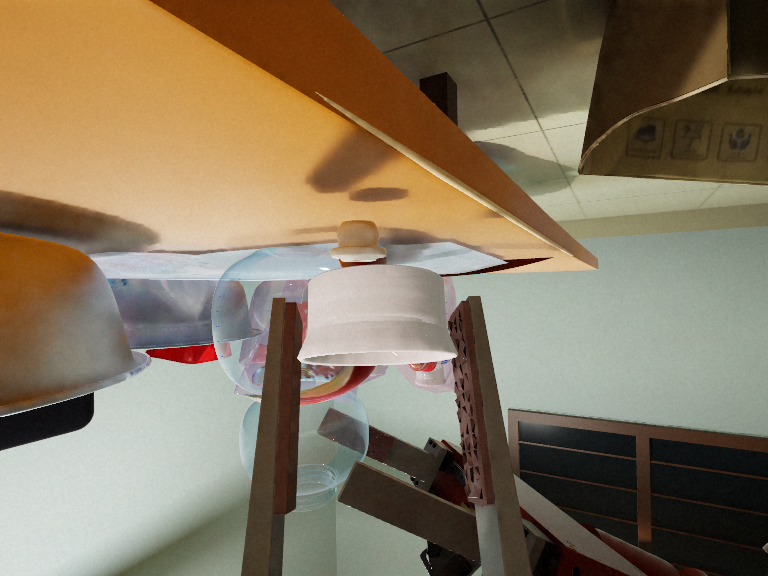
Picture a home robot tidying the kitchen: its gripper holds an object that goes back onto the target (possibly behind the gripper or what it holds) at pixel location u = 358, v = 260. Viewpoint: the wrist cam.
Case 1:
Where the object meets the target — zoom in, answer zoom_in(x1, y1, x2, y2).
zoom_in(270, 180, 470, 380)
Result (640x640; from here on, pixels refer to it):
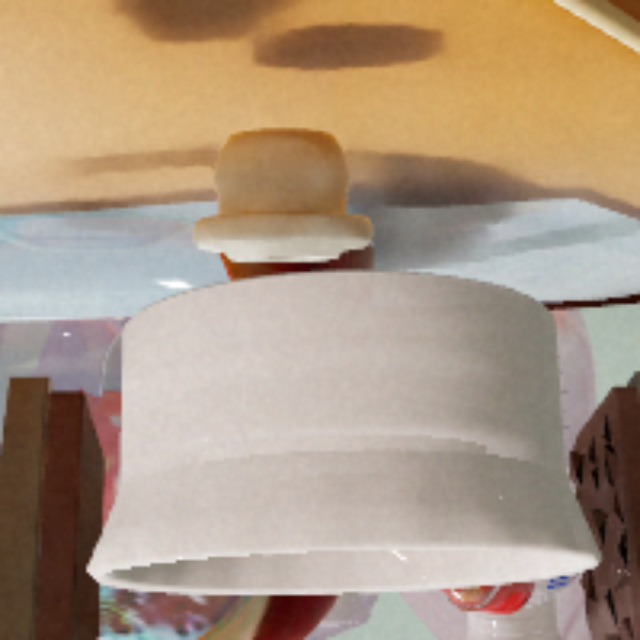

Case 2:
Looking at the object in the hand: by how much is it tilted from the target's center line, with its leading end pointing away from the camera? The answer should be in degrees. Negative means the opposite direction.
+14

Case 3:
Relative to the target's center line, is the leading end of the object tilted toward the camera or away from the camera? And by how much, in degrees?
14 degrees away

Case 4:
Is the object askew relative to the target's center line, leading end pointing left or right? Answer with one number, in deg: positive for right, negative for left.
0

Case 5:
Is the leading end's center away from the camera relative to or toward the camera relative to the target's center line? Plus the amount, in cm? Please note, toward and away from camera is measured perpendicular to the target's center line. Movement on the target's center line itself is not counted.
Unclear from this view: probably between 1.30 cm toward and 0.40 cm away. A closer look or another angle would help.

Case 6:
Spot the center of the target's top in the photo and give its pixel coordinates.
(283, 259)

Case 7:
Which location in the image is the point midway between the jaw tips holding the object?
(342, 422)

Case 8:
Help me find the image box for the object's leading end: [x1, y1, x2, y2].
[123, 269, 553, 381]

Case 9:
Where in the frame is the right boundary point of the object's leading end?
(552, 328)

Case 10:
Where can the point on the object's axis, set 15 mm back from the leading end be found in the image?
(344, 487)

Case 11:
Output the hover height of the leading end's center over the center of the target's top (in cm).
0.72

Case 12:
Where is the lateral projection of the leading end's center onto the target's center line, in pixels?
(284, 334)

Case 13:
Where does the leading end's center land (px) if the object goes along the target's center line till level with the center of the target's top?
(338, 259)
